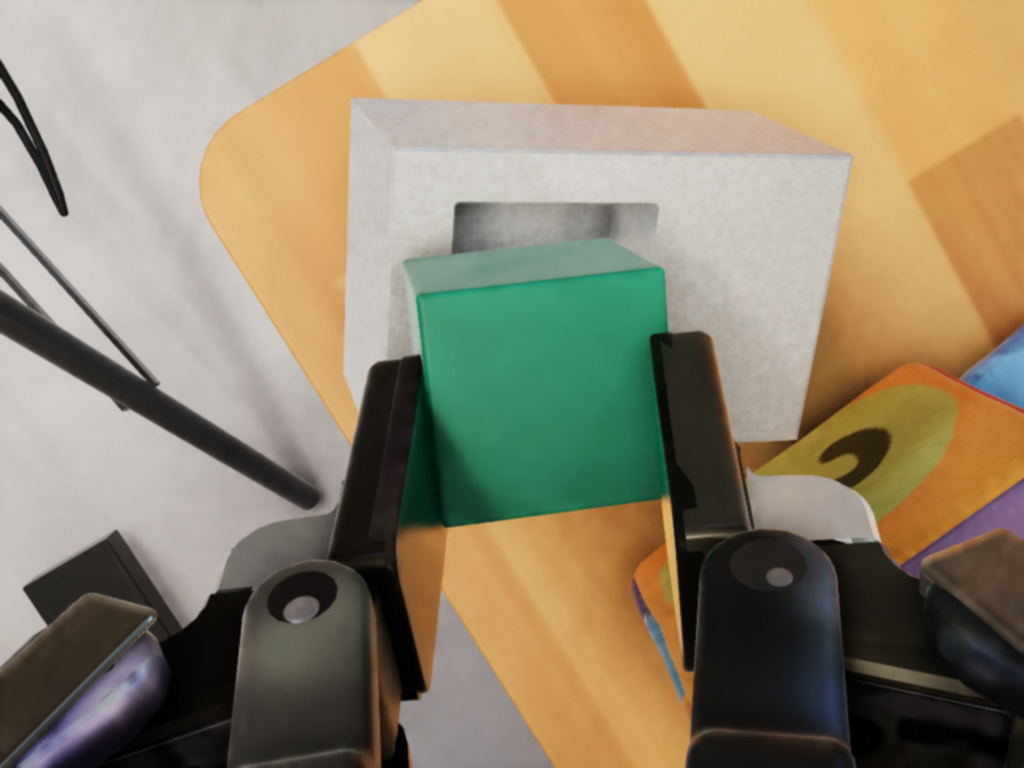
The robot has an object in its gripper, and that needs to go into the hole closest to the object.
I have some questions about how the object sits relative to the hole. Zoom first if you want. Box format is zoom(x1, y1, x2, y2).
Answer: zoom(260, 20, 820, 580)
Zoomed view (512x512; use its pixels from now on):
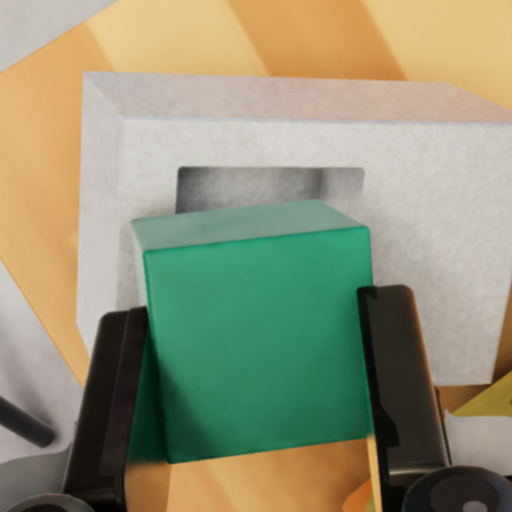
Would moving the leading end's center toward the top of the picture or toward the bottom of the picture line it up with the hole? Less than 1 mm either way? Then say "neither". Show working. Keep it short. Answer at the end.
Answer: Leading end at (234, 299), hole at (265, 258)
Gap along the axis ≈ 5.5 mm
Pushed straight in, it lands at (224, 287)
Its miss has a component of 24.4 px toward the bottom of the picture
Scale that way ≈ 5.76 px/mm
Offset = 24.4 / 5.76 = 4.2 mm
Answer: Up
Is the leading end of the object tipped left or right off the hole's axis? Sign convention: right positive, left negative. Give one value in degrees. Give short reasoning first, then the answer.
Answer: Leading end at (234, 299)
20 mm back along its center line: (254, 329)
If it were straight, that would be at (274, 353)
The difference has a component of 18.9 px left
At about 6.86 px/mm, that's 18.9 / 6.86 = 2.8 mm
Its back end leans asin(2.8 / 20) = 8° that way, so its leading end points right
Answer: 8
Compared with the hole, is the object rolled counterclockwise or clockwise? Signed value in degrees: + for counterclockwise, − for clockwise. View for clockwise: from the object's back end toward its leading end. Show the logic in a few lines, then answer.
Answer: Across its leading end, its midline runs from (140, 311) to (326, 289)
Matched to the hole, that would run from (139, 298) to (326, 301)
So it's rolled about 8° counterclockwise
Answer: 8
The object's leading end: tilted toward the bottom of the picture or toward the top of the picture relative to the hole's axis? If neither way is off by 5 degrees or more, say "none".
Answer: Down
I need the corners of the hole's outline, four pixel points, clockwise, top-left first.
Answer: (178, 166), (366, 167), (342, 340), (166, 347)
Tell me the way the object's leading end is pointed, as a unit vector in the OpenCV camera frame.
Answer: [-0.14, -0.24, 0.96]
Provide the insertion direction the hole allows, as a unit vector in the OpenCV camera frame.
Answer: [-0.28, -0.40, 0.87]
